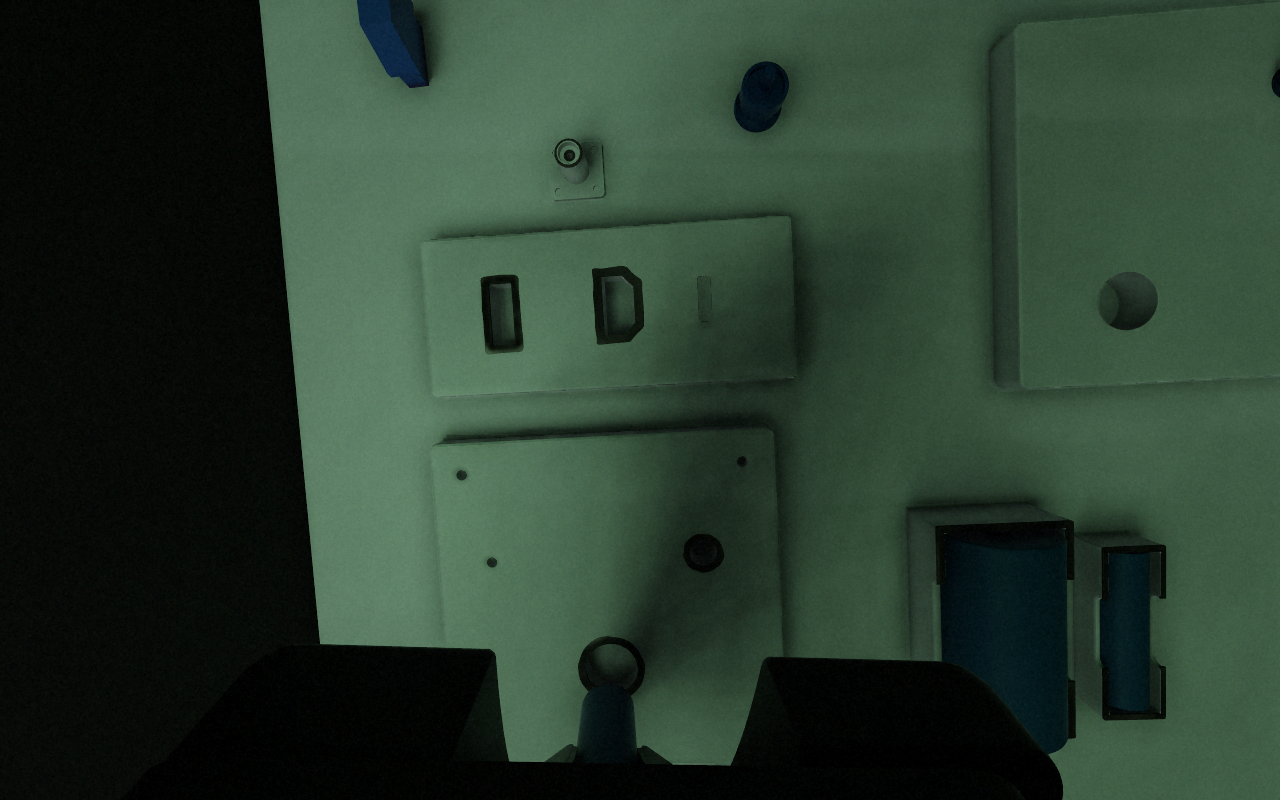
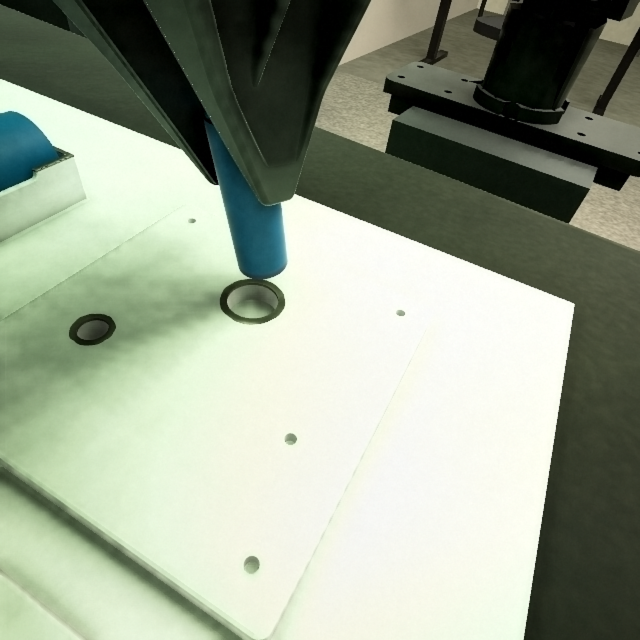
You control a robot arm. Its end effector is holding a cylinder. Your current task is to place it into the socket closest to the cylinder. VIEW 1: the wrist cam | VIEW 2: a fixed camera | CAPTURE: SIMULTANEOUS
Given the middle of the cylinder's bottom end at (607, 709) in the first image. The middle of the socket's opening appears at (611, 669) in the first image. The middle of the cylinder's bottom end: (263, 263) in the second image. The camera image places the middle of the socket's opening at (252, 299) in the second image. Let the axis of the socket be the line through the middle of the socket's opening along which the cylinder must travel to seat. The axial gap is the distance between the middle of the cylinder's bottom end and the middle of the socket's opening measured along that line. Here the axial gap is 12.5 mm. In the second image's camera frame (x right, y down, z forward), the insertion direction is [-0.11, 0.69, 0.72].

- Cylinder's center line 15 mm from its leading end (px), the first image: (607, 736)
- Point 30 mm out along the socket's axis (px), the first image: (601, 730)
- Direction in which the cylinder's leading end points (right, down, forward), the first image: [-0.05, 0.07, 1.00]
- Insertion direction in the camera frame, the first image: [0.04, -0.06, 1.00]
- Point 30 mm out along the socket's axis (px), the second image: (253, 224)
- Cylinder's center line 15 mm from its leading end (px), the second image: (256, 225)
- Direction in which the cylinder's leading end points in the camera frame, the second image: [0.03, 0.64, 0.76]
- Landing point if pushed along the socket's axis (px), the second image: (262, 291)
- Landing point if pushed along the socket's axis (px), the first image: (611, 685)
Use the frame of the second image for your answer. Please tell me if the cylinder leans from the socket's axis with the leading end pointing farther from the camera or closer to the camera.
Farther
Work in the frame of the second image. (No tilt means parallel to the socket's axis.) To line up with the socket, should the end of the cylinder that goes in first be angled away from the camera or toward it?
toward
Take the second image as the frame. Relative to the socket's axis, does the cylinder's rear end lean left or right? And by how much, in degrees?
9 deg left
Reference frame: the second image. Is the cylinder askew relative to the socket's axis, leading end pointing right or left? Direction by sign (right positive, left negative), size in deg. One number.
9
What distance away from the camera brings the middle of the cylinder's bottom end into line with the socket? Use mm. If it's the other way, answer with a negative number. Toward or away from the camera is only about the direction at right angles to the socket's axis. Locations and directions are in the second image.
-4.3
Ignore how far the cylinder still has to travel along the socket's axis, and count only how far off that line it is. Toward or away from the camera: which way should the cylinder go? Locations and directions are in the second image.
Toward the camera
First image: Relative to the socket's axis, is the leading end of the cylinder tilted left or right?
Left
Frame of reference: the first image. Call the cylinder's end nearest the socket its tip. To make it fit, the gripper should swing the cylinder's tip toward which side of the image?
Right
